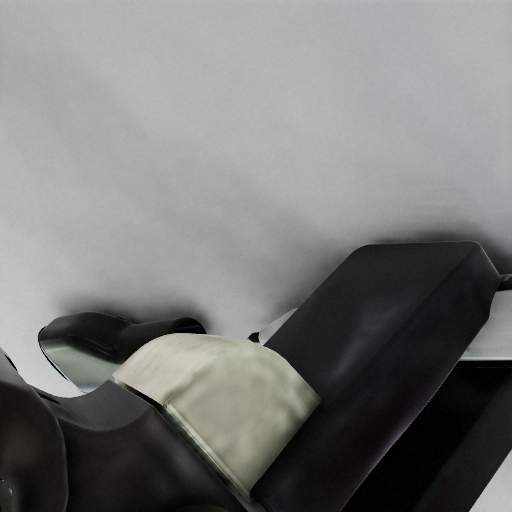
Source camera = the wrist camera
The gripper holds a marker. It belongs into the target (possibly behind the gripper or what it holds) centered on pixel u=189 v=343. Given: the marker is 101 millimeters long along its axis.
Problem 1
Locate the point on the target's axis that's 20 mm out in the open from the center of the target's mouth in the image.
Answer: x=267, y=335
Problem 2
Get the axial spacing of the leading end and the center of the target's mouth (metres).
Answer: 0.0120 m
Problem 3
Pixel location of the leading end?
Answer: x=247, y=338
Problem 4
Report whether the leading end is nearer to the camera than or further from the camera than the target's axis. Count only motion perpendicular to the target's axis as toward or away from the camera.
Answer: further
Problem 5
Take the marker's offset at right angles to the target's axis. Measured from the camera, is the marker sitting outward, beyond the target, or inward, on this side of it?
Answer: Outward
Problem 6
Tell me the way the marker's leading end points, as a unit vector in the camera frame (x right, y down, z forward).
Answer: [-0.63, 0.15, 0.76]
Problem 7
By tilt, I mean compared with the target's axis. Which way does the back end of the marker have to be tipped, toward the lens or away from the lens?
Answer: Away from the lens
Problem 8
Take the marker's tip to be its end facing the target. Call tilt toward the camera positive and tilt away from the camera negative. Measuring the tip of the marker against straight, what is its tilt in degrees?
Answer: -7.5°
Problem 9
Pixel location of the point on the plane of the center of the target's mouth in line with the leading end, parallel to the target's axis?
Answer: x=203, y=342
